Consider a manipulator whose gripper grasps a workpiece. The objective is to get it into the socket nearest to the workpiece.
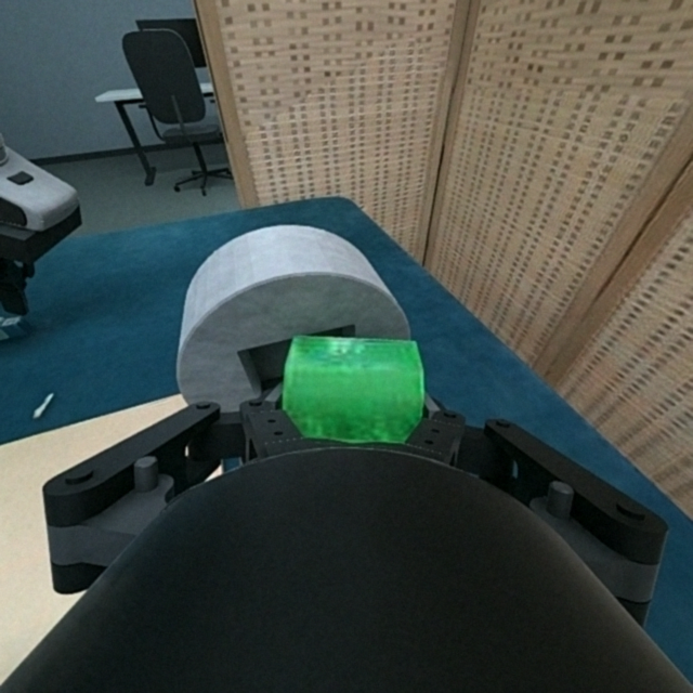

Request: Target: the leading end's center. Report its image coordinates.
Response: (352,381)

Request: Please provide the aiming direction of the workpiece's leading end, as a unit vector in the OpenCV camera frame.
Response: [0.03, -0.59, 0.81]

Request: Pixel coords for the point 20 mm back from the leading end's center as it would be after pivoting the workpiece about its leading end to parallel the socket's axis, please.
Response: (363,409)

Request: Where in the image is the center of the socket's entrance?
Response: (305,374)

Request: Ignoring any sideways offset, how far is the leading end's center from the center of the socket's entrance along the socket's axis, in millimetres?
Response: 15.6 mm

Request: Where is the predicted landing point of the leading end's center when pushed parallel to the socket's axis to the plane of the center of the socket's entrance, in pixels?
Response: (344,361)

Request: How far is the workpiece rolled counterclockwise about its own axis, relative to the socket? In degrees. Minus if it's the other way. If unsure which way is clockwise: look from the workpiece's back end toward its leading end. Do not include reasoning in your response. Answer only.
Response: -6

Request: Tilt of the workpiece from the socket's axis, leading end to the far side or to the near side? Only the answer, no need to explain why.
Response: Far side

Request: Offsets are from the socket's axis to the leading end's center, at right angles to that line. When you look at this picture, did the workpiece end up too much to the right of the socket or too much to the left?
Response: right

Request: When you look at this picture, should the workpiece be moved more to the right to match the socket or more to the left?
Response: left

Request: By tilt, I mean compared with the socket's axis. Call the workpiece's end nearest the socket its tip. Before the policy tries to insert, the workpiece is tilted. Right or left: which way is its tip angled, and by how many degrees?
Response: Right, 17 degrees

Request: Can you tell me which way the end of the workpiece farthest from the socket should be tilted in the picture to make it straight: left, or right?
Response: Right
